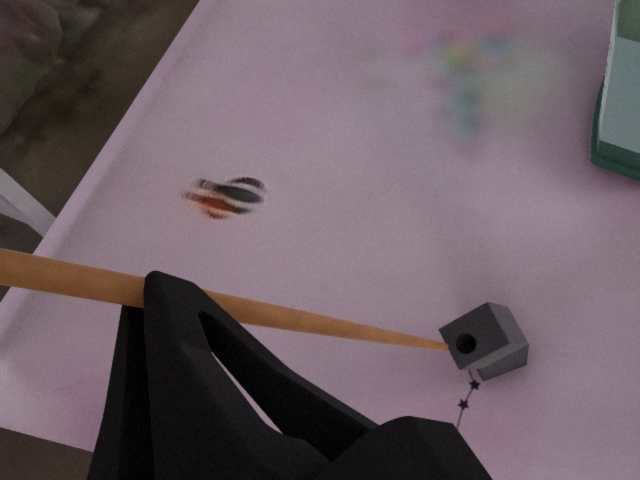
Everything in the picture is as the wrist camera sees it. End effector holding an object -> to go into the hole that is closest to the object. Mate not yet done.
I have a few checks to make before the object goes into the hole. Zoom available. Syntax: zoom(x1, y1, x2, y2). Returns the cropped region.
zoom(400, 320, 500, 420)
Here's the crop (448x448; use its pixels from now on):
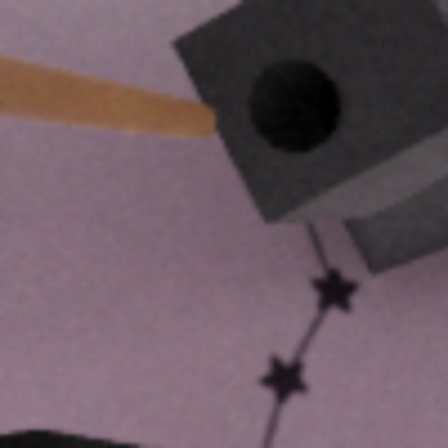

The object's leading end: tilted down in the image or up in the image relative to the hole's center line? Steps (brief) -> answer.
Leading end at [202, 122]
50 mm back along its center line: [18, 88]
If it were straight, that would be at [28, 119]
The difference has a component of 30.1 px up in the image
At about 10.77 px/mm, that's 30.1 / 10.77 = 2.8 mm
Its rear end leans asin(2.8 / 50) = 3° that way, so its leading end points down in the image
=> down

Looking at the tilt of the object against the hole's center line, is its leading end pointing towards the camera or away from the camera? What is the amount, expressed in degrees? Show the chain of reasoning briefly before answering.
Leading end at [202, 122]
50 mm back along its center line: [18, 88]
If it were straight, that would be at [28, 119]
The difference has a component of 10.7 px away from the camera
At about 9.95 px/mm, that's 10.7 / 9.95 = 1.1 mm
Its rear end leans asin(1.1 / 50) = 1° that way, so its leading end points towards the camera
=> towards, 1°

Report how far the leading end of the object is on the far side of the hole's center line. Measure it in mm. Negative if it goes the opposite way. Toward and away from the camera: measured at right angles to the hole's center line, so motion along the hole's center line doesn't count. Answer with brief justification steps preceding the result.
Leading end at [202, 122], hole at [294, 105]
Gap along the axis ≈ 13.0 mm
Pushed straight in, it lands at [240, 122]
Its miss has a component of 53.6 px away from the camera
Scale that way ≈ 8.73 px/mm
Offset = 53.6 / 8.73 = 6.1 mm
=> 6.1

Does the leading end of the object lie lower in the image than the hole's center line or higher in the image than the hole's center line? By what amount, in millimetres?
lower, 2.0 mm

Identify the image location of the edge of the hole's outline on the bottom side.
[294, 153]

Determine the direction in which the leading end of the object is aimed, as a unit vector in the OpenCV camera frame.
[0.51, 0.20, 0.84]

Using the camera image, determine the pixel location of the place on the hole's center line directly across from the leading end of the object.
[257, 104]
